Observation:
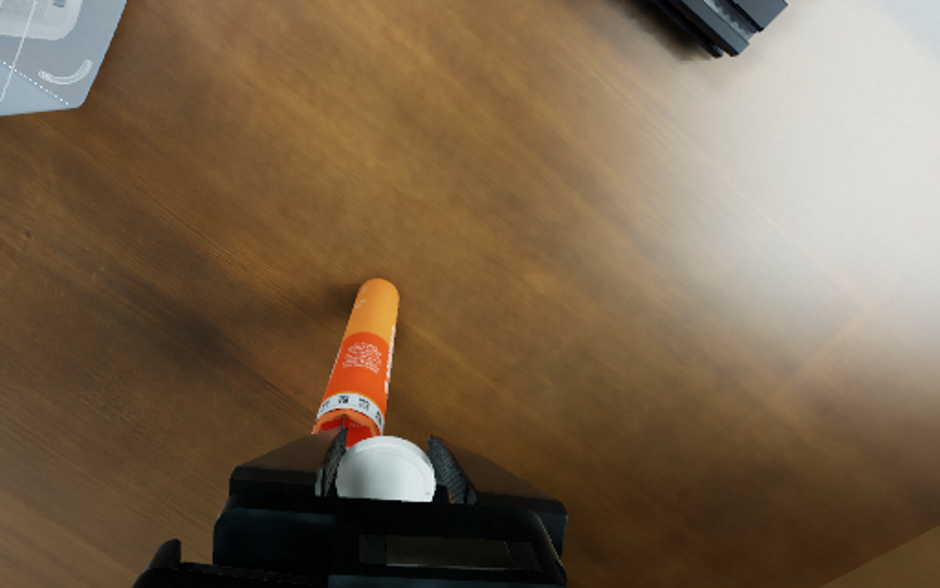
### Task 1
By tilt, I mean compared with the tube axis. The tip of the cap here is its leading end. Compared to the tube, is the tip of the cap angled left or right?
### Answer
Left.
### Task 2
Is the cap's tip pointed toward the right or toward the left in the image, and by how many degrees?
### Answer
Toward the left, 4°
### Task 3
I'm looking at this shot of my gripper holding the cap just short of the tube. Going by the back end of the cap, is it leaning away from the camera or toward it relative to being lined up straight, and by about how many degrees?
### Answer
Toward the camera, 3°
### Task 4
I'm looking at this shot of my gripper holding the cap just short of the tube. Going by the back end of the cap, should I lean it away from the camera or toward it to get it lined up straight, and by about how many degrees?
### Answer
Away from the camera, 3°
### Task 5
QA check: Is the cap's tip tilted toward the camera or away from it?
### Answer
The tip is tilted 3° away from the camera.
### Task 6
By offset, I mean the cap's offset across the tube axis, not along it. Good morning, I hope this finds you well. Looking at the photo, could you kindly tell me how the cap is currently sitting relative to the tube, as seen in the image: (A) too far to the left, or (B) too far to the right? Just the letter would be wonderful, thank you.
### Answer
B
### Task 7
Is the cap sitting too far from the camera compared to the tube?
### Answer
No
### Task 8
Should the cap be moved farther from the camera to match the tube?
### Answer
Yes
